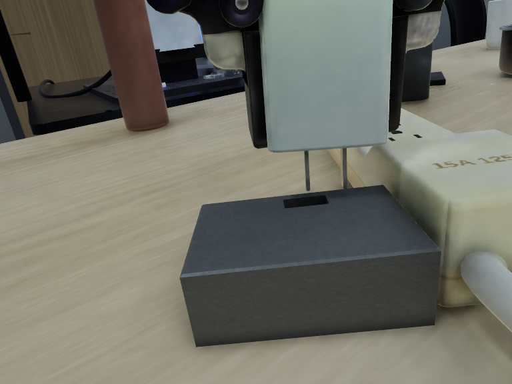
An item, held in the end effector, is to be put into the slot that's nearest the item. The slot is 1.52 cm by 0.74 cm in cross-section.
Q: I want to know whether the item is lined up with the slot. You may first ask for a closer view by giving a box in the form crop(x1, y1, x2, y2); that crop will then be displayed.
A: crop(200, 50, 420, 270)
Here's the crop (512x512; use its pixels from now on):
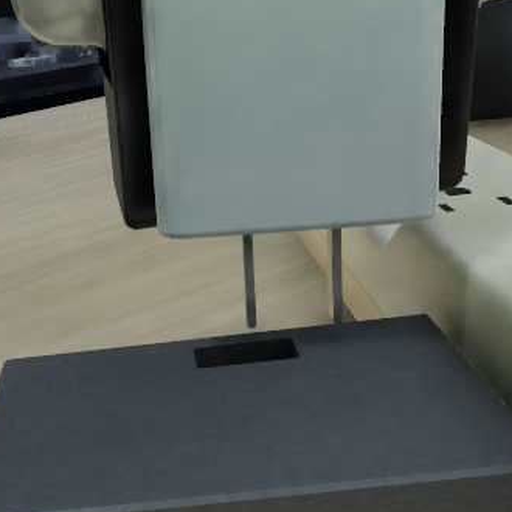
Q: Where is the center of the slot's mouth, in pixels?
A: [245, 352]
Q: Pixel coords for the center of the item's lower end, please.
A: [293, 320]
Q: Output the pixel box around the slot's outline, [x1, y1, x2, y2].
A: [193, 337, 300, 368]
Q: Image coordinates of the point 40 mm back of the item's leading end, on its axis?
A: [281, 43]
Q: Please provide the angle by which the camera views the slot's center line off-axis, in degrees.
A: 65°
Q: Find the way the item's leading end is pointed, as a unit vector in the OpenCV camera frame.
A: [0.10, 0.95, 0.30]
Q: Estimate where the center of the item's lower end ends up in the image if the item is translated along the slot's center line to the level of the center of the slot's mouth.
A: [294, 338]
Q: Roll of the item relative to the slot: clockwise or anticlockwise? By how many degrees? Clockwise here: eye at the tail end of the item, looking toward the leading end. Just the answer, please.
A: clockwise, 6°
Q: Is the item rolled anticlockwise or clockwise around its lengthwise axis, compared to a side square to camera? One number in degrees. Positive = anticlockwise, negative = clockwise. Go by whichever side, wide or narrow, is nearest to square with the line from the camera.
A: 4
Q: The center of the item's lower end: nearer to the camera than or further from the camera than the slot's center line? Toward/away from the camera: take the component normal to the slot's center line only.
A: further
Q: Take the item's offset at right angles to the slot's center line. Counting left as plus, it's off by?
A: -7.4 mm
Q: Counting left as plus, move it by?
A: 7.4 mm
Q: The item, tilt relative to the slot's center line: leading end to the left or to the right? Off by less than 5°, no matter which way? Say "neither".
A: neither
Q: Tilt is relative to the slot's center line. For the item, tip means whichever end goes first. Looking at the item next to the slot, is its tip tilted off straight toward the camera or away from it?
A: Its tip is tilted off toward the camera.
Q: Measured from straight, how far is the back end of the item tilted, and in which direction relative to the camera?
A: 5°, away from the camera
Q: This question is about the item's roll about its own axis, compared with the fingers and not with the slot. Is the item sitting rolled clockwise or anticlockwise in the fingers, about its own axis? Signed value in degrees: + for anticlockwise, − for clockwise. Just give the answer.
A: -12
